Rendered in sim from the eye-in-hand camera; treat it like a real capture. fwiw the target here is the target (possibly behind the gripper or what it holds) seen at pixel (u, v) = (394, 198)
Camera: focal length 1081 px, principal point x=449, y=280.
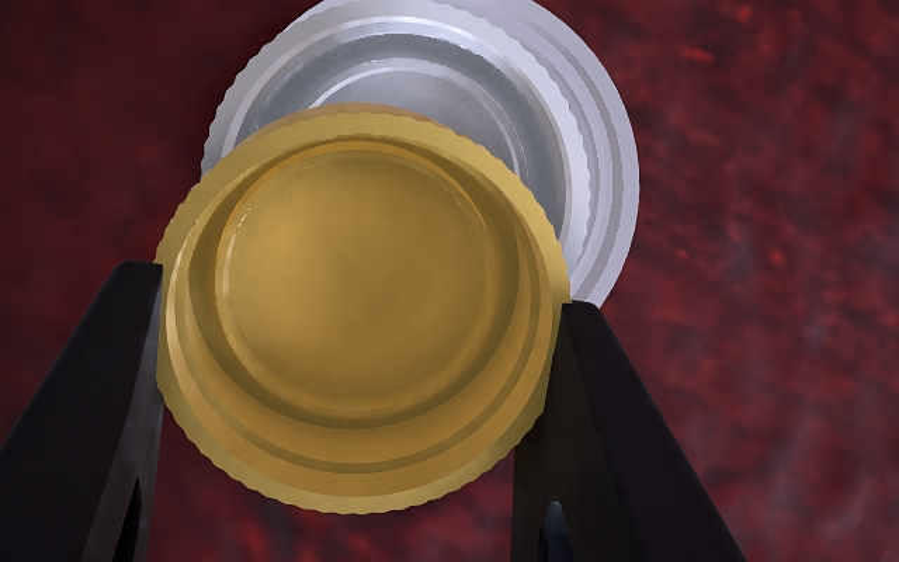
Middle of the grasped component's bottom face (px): x=356, y=273
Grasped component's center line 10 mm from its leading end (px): x=361, y=312
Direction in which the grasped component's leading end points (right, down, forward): [-0.12, -0.30, 0.95]
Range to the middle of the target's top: 9.7 cm
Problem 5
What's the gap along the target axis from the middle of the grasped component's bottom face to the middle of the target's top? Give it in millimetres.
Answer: Can't tell exactly when looking along the axis: probably 0 to 7 mm. A look from the side would help.
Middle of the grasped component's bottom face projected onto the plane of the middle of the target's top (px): x=360, y=266
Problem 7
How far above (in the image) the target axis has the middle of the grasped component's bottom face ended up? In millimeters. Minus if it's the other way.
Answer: -6
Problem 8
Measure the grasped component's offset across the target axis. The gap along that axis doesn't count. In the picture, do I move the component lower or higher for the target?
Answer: Move it higher in the picture.
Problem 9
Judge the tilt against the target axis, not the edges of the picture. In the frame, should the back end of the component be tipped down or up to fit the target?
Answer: up
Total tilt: 10.9°
